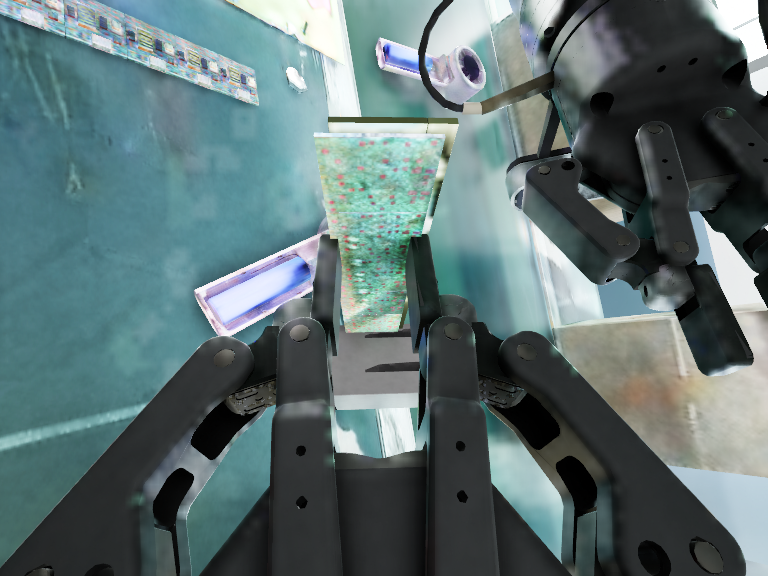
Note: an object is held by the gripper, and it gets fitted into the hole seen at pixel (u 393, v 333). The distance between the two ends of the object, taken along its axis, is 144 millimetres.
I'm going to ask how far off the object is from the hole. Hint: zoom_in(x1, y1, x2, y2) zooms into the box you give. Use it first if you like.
zoom_in(280, 210, 460, 390)
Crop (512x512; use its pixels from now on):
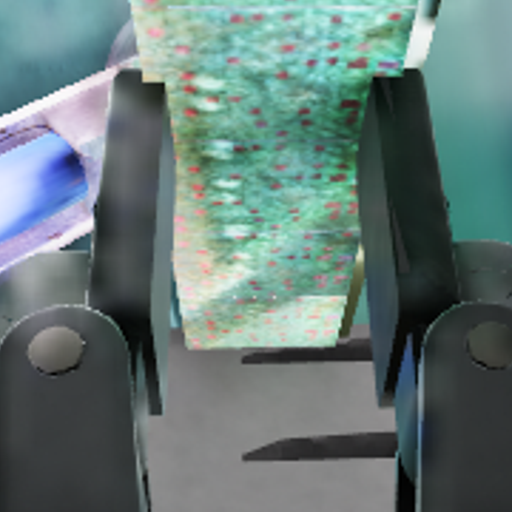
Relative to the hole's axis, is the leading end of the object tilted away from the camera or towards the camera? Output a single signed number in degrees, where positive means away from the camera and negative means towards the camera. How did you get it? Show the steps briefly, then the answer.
If it were straight, the object would be seen about 20° from end-on
It's seen about 19° from end-on
Its back end leans 20 - 19 = 1° towards the camera, so its leading end points away from the camera
=> 1
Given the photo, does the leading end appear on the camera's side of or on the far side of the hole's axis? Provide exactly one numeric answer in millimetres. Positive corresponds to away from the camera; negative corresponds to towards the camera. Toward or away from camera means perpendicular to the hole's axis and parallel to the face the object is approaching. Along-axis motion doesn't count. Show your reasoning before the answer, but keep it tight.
Leading end at (268, 338), hole at (324, 350)
Gap along the axis ≈ 0.5 mm
Pushed straight in, it lands at (268, 338)
Its miss has a component of 3.8 px away from the camera
Scale that way ≈ 4.54 px/mm
Offset = 3.8 / 4.54 = 0.8 mm
=> 0.8
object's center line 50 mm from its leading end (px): (274, 238)
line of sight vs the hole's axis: 20 deg
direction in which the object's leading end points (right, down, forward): [-0.04, 0.43, 0.90]
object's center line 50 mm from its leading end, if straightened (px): (274, 233)
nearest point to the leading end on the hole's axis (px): (324, 349)
